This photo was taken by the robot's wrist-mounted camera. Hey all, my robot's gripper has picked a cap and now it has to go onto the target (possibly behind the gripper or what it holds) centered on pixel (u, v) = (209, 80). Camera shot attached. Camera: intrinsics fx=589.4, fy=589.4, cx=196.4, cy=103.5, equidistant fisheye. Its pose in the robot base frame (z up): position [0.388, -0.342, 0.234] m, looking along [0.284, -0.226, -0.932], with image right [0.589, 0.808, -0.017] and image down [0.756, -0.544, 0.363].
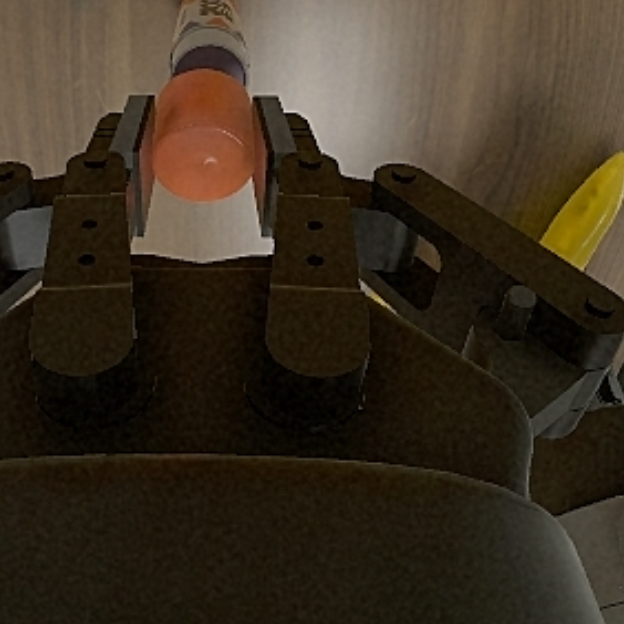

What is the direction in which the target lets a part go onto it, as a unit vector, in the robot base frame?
[0.00, 0.00, -1.00]
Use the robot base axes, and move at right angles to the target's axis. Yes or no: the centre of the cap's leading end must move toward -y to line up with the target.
no
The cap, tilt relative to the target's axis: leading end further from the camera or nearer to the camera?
nearer
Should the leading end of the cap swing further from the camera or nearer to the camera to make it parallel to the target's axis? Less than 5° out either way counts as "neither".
further
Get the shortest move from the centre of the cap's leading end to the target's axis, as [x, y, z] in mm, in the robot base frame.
[-1.6, 3.1, 0.0]
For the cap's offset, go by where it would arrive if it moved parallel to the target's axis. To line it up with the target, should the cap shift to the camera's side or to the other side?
the camera's side
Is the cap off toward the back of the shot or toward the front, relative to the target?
Toward the back
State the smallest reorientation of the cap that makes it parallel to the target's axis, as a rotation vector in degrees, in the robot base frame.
[-7, -10, 0]
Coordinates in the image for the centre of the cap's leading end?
(204, 110)
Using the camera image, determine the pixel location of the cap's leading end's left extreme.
(156, 109)
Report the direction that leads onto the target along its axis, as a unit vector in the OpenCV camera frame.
[0.02, -0.36, 0.93]
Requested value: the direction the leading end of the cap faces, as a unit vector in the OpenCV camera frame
[0.02, -0.55, 0.83]
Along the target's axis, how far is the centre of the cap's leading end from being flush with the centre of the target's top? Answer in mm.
17 mm
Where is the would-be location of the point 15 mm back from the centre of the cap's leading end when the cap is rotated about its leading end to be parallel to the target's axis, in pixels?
(203, 131)
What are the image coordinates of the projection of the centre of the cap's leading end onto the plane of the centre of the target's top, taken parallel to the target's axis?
(204, 90)
